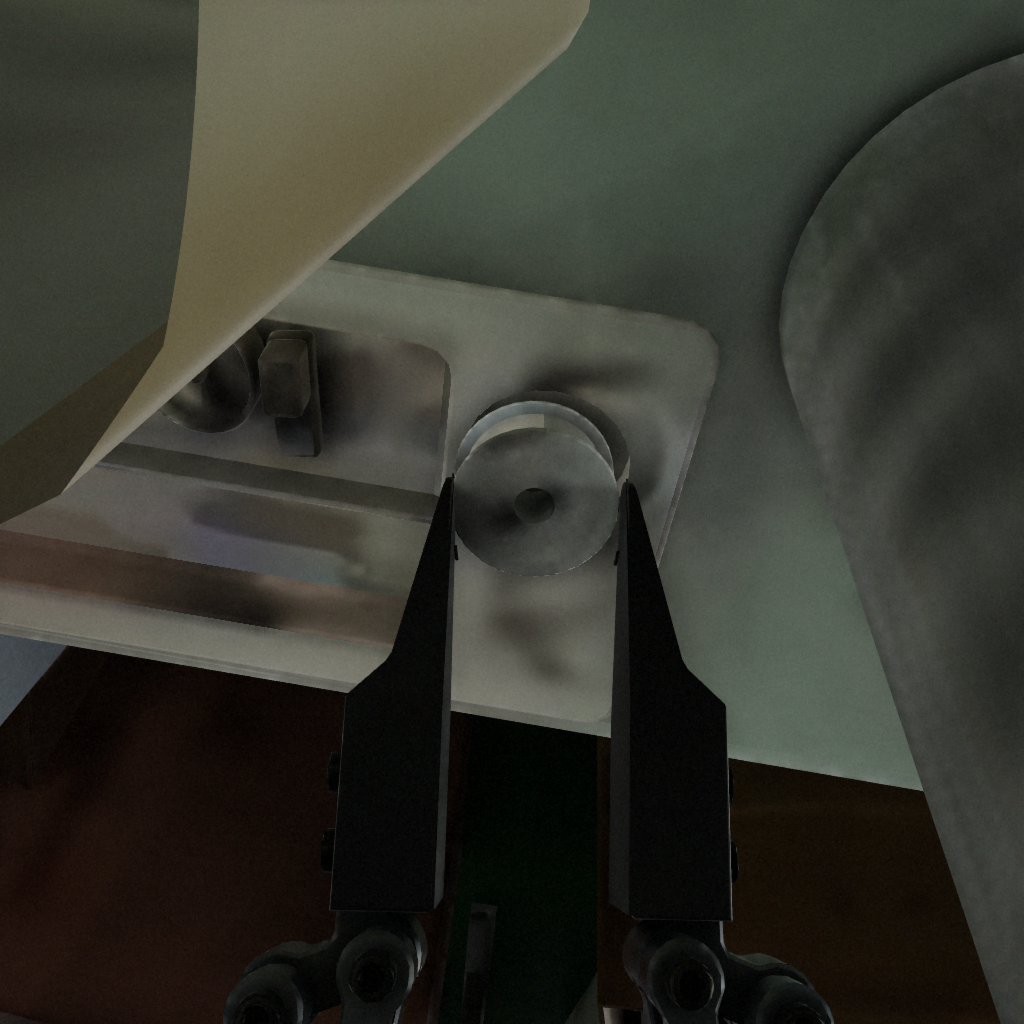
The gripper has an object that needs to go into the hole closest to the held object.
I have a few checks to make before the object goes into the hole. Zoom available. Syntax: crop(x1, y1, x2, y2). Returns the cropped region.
crop(340, 270, 700, 630)
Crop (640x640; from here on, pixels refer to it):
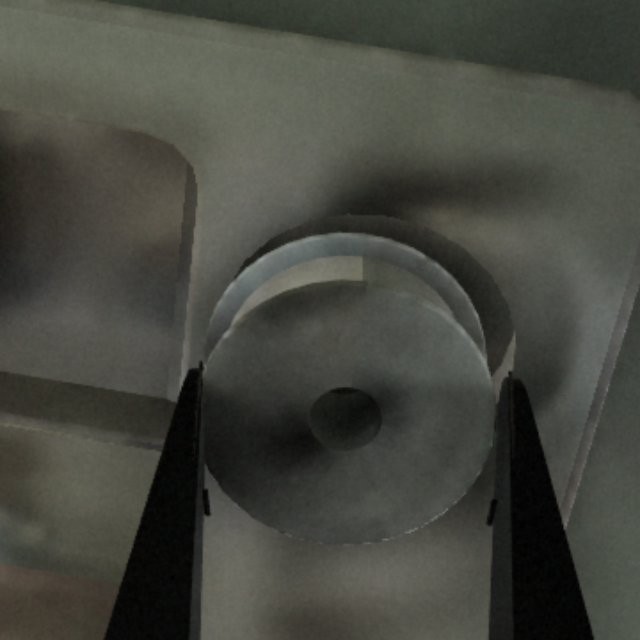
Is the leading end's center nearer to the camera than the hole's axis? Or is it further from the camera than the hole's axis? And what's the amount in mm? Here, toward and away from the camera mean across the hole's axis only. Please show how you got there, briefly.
Leading end at (344, 362), hole at (365, 344)
Gap along the axis ≈ 3.6 mm
Pushed straight in, it lands at (347, 339)
Its miss has a component of 2.4 px nearer to the camera
Scale that way ≈ 8.94 px/mm
Offset = 2.4 / 8.94 = 0.3 mm
Final answer: nearer, 0.3 mm
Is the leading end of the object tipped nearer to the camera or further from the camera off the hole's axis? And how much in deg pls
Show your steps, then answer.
If it were straight, the object would be seen about 35° from end-on
It's seen about 28° from end-on
Its back end leans 35 - 28 = 7° nearer to the camera, so its leading end points further from the camera
Final answer: further, 7 degrees
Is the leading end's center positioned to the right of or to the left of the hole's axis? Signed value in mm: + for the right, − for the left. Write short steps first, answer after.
Leading end at (344, 362), hole at (365, 344)
Gap along the axis ≈ 3.6 mm
Pushed straight in, it lands at (347, 339)
Its miss has a component of 17.8 px to the left
Scale that way ≈ 10.82 px/mm
Offset = 17.8 / 10.82 = 1.6 mm
Final answer: -1.6
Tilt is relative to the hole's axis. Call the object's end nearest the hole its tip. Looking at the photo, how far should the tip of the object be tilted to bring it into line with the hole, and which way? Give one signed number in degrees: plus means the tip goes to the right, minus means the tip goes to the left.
5°
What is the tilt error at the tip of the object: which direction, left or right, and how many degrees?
Left, 5°
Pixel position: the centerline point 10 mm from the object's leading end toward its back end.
(345, 417)
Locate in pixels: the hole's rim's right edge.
(514, 367)
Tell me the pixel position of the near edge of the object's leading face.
(361, 232)
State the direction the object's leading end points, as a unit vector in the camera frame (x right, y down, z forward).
[0.01, -0.50, 0.86]
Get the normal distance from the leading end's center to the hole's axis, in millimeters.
1.7 mm
